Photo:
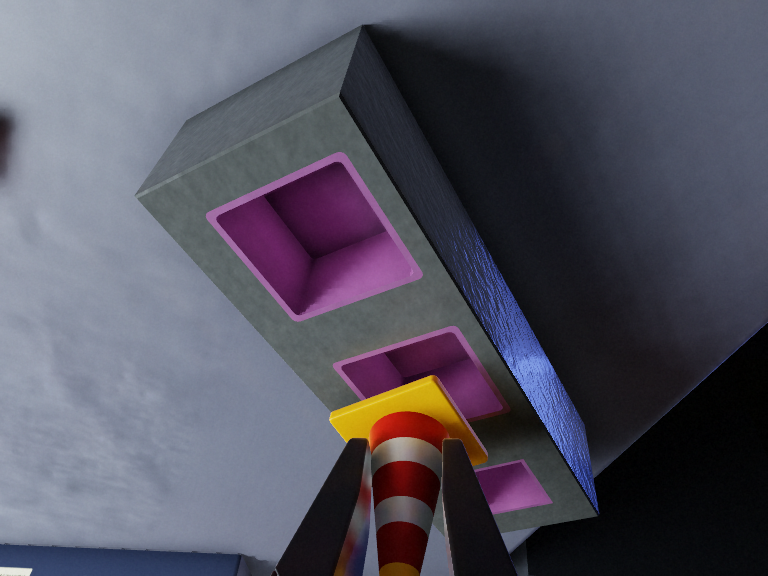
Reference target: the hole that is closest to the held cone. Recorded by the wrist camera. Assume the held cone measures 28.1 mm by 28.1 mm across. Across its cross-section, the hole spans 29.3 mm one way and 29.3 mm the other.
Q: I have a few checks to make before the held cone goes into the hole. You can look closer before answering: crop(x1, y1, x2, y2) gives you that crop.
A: crop(260, 226, 610, 576)
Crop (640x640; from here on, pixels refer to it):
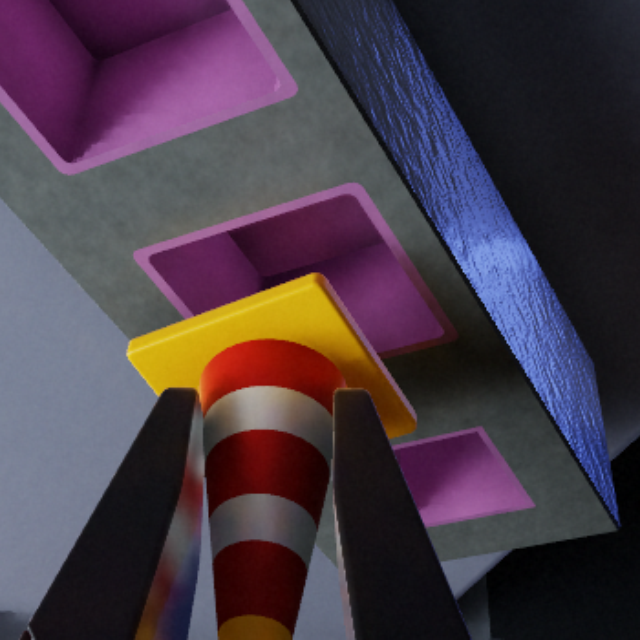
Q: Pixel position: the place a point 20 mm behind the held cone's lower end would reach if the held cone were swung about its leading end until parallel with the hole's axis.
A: (263, 519)
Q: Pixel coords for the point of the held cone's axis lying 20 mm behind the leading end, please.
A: (264, 505)
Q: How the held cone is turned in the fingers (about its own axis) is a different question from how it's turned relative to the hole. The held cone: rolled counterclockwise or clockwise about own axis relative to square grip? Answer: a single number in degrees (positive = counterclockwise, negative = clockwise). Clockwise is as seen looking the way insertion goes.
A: 25
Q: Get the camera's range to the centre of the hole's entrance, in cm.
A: 15.6 cm
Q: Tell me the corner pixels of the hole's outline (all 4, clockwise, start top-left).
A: (144, 256), (352, 191), (446, 335), (252, 384)
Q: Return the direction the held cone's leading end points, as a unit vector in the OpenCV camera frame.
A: [0.09, -0.55, 0.83]
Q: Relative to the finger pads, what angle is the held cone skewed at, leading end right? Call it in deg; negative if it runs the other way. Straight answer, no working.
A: 0
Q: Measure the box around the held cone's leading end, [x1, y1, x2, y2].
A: [125, 268, 419, 474]
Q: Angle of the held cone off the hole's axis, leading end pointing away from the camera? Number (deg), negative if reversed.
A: 8
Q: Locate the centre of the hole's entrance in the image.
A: (297, 296)
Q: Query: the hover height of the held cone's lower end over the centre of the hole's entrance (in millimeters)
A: 7.7
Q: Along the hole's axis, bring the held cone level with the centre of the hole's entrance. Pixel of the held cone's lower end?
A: (277, 331)
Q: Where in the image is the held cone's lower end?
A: (274, 378)
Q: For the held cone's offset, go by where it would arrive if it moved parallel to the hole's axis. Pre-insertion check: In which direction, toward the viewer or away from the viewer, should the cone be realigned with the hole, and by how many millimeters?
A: Toward the viewer, 7.5 mm
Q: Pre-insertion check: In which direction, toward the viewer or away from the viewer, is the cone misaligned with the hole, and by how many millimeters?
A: Away from the viewer, 7.5 mm
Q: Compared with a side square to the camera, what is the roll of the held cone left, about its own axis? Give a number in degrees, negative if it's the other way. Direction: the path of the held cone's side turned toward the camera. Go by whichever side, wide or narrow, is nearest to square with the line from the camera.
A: 32
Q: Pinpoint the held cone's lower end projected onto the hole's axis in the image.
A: (294, 344)
